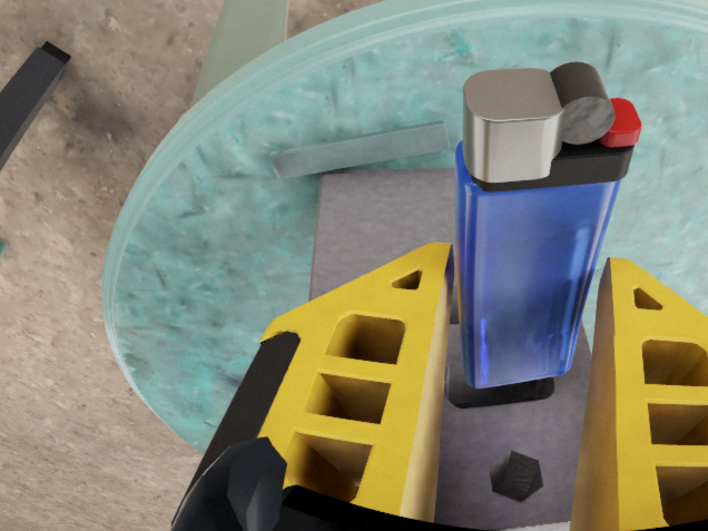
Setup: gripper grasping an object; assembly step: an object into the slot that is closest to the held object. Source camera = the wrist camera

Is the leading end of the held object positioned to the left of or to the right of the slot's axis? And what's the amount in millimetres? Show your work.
Leading end at (516, 363), slot at (499, 382)
Gap along the axis ≈ 15.1 mm
Pushed straight in, it lands at (510, 395)
Its miss has a component of 12.7 px to the right
Scale that way ≈ 4.04 px/mm
Offset = 12.7 / 4.04 = 3.1 mm
Answer: 3.1 mm right
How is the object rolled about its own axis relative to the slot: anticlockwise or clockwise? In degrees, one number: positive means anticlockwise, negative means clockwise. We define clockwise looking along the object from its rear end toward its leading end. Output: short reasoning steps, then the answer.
Across its leading end, its midline runs from (462, 369) to (569, 355)
Matched to the slot, that would run from (462, 368) to (569, 356)
So it's rolled about 1° anticlockwise
Answer: +1
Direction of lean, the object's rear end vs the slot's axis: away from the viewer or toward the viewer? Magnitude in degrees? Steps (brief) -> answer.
If it were straight, the object would be seen about 34° from end-on
It's seen about 26° from end-on
Its rear end leans 34 - 26 = 8° toward the viewer, so its leading end points away from the viewer
Answer: 8° toward
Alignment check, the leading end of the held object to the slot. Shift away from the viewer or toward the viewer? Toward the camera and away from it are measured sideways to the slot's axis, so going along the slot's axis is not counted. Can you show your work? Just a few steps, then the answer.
Leading end at (516, 363), slot at (499, 382)
Gap along the axis ≈ 15.1 mm
Pushed straight in, it lands at (510, 395)
Its miss has a component of 11.1 px toward the viewer
Scale that way ≈ 3.37 px/mm
Offset = 11.1 / 3.37 = 3.3 mm
Answer: Away
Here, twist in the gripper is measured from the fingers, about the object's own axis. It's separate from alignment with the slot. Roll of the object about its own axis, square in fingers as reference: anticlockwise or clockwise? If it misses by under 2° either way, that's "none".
Anticlockwise
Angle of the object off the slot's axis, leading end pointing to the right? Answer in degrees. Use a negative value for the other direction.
+1
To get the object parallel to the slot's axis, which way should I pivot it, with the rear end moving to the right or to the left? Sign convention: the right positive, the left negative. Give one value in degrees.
+1
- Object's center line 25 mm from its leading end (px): (524, 307)
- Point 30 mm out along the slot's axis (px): (511, 310)
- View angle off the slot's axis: 32°
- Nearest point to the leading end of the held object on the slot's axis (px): (504, 349)
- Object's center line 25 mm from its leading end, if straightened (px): (529, 294)
